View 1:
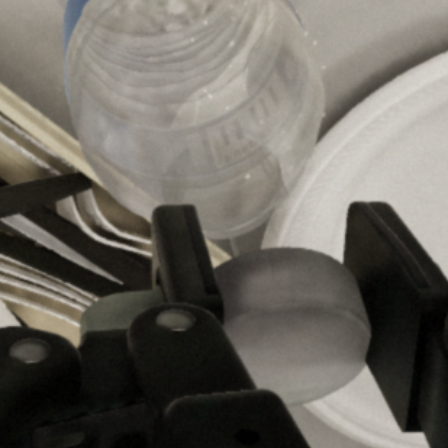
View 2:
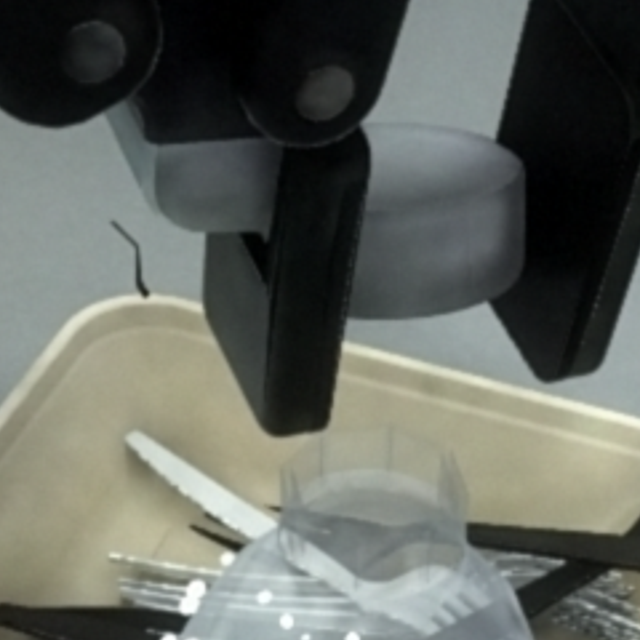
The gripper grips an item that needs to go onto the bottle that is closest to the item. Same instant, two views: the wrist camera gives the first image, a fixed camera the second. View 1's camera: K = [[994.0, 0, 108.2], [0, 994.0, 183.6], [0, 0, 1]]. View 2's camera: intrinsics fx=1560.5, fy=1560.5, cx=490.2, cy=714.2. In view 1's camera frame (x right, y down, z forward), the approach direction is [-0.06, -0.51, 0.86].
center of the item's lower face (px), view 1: (270, 302)
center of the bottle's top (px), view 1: (229, 211)
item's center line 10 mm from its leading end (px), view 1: (280, 350)
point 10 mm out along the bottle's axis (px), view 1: (237, 239)
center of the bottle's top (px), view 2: (377, 481)
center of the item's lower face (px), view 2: (389, 270)
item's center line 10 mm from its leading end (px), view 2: (386, 179)
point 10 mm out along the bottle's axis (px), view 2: (381, 419)
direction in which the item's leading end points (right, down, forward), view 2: [0.00, 0.80, 0.60]
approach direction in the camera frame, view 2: [-0.11, 0.65, 0.76]
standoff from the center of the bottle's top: 32.8 mm
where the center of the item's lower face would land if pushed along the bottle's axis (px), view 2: (373, 494)
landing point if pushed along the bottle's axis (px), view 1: (236, 201)

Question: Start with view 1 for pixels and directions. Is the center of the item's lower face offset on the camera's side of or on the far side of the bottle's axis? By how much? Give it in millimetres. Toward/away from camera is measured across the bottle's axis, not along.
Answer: camera's side, 1.6 mm

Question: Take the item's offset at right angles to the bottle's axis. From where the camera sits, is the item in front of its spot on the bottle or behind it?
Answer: in front

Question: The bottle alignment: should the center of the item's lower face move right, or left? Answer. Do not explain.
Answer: left

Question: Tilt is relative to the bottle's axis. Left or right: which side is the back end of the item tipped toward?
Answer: Left

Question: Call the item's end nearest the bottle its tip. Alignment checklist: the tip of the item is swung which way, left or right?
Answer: right

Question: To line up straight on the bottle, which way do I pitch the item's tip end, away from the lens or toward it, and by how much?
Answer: Away from the lens, 13°

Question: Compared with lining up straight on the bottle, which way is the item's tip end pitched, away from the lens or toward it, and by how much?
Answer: Toward the lens, 13°
